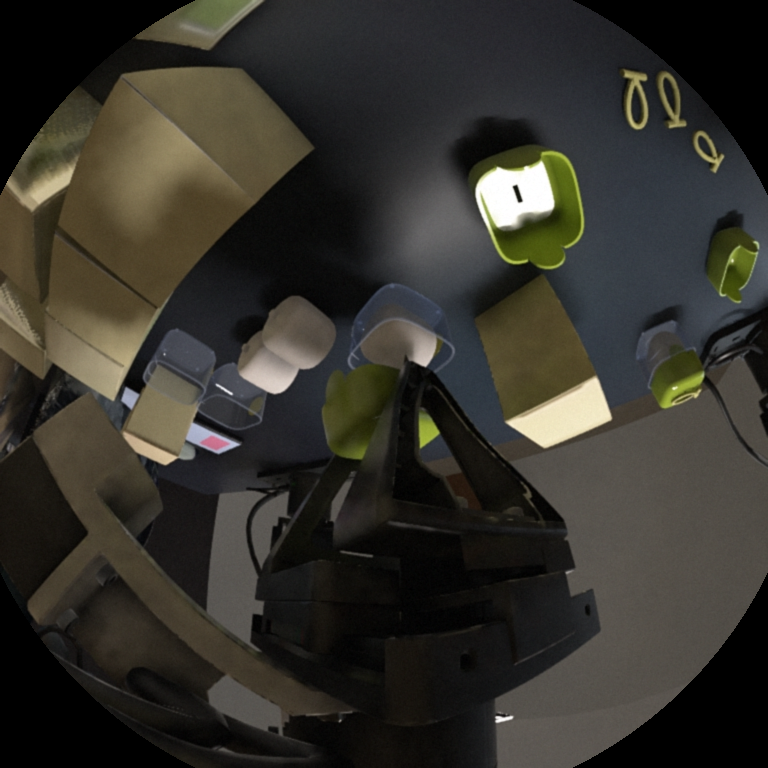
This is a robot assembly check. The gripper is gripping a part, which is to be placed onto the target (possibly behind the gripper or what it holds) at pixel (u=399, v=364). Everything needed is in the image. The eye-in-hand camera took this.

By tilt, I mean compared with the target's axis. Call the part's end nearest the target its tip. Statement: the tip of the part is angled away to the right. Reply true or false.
false
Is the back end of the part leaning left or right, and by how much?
Right, 11.7°
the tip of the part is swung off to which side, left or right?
left
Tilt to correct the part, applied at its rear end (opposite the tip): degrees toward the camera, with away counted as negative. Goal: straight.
-2.9°
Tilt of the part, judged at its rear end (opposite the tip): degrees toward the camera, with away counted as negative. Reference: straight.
2.9°
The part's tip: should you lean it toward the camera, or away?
toward
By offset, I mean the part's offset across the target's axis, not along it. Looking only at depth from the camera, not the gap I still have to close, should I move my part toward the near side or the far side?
Toward the far side.
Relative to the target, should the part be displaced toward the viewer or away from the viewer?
Away from the viewer
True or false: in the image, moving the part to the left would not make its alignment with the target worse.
False
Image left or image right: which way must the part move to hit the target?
Image right
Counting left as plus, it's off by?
11.4 mm
